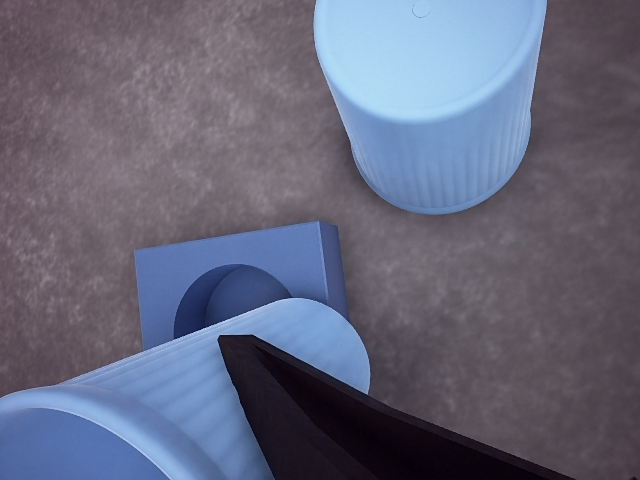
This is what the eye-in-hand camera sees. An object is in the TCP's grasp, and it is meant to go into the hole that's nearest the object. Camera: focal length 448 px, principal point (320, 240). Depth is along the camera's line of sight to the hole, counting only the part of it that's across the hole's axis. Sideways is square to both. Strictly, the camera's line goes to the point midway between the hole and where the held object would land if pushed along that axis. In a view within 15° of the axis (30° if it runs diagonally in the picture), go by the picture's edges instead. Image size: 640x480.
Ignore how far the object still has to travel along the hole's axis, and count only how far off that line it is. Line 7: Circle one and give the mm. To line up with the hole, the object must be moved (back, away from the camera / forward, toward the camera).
Back, away from the camera, 26.2 mm
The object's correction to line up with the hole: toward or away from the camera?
Away
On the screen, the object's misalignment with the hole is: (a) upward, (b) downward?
(b) downward
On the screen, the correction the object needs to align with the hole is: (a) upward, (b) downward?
(a) upward
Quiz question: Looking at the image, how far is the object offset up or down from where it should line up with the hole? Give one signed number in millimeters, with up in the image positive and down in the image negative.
-22.5 mm
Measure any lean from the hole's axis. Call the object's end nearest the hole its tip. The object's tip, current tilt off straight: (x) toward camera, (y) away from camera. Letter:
x
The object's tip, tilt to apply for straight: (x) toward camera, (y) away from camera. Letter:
y
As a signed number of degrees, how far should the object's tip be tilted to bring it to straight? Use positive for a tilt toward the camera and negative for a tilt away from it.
-10°
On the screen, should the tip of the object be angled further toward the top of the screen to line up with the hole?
No
